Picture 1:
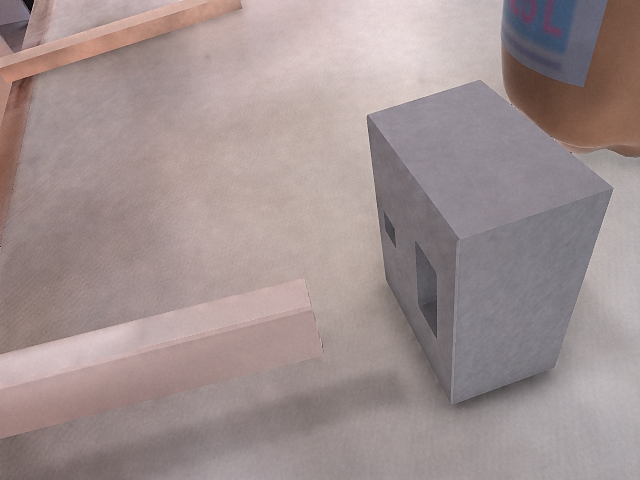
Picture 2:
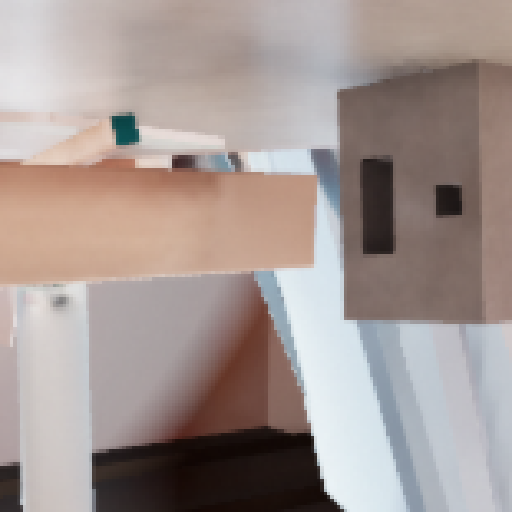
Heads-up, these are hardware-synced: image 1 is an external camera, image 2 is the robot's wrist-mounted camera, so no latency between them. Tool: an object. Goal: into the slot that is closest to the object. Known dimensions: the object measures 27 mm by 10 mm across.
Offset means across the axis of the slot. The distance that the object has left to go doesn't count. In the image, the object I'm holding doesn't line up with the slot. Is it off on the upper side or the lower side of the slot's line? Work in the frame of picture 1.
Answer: upper
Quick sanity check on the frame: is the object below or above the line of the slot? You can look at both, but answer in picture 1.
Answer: Above
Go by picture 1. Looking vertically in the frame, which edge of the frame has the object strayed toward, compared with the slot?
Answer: The top edge
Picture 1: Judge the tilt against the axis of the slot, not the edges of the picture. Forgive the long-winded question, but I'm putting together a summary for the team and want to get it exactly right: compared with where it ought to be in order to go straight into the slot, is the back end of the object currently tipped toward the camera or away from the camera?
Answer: Away
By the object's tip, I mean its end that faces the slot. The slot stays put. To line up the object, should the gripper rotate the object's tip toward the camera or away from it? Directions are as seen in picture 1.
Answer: Rotate the tip 2° away from the camera.
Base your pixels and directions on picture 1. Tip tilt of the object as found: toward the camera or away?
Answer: As found, the tip is tilted 2° toward the camera.
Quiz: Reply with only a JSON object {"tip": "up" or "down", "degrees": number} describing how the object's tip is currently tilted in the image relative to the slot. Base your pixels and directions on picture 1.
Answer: {"tip": "down", "degrees": 5}
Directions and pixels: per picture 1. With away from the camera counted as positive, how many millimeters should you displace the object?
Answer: 4 mm
